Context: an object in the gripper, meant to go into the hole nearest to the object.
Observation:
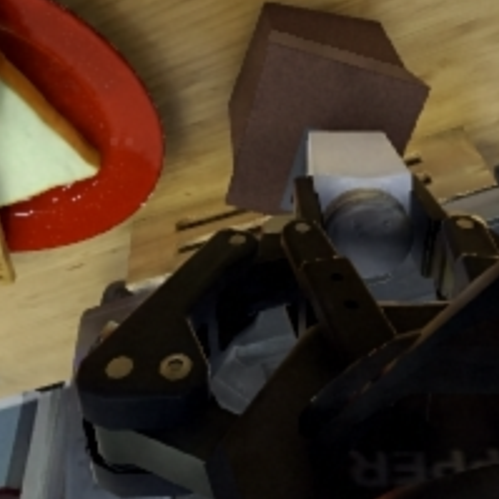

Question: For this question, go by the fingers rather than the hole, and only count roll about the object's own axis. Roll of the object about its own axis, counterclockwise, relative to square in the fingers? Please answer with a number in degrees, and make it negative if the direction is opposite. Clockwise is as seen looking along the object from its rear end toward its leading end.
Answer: 0

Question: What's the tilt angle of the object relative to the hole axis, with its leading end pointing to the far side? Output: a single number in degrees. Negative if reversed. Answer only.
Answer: 2

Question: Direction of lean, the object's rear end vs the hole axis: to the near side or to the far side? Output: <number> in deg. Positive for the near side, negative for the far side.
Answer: 2

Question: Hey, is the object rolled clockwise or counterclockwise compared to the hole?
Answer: counterclockwise

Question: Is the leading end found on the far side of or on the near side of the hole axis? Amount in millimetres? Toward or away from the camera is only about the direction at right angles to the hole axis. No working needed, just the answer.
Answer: near side, 15.0 mm

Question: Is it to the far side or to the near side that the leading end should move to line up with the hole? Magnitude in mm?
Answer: far side, 15.0 mm

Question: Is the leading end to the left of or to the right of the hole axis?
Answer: right

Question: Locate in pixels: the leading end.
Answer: (344, 166)

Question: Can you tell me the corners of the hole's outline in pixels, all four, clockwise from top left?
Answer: (311, 136), (384, 156), (358, 221), (289, 203)

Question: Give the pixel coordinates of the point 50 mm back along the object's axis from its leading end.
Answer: (360, 217)

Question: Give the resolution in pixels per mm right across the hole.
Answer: 1.9

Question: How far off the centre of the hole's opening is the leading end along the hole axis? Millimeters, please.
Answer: Hard to tell at this size: about 2 to 27 mm. A closer look would help.

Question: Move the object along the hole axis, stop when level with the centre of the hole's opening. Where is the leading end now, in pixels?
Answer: (339, 151)
